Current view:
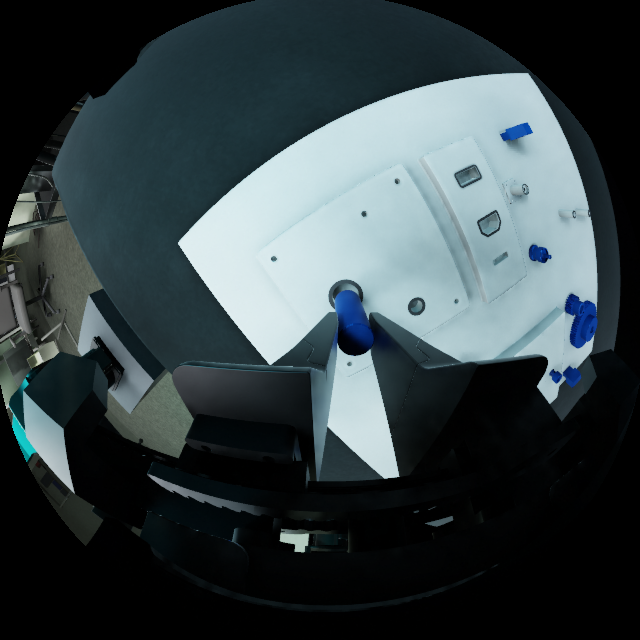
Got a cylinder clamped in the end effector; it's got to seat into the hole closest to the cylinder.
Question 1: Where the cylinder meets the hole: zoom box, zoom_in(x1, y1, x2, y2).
zoom_in(290, 270, 390, 370)
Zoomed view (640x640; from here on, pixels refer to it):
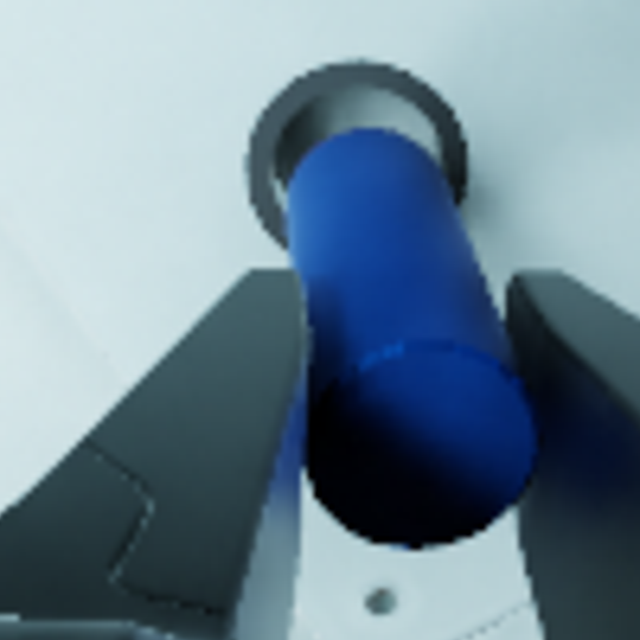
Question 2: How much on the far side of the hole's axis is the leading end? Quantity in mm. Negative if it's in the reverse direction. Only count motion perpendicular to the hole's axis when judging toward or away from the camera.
2.7
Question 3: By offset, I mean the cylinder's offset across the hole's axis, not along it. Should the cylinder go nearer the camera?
Yes
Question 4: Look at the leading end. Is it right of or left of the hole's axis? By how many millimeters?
Right, 0.2 mm
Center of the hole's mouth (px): [357, 170]
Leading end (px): [367, 205]
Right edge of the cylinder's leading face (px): [447, 187]
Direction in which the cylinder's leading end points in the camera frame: [0.04, -0.41, 0.91]
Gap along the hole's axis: 3.4 mm
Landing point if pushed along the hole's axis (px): [365, 194]
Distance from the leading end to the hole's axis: 2.7 mm
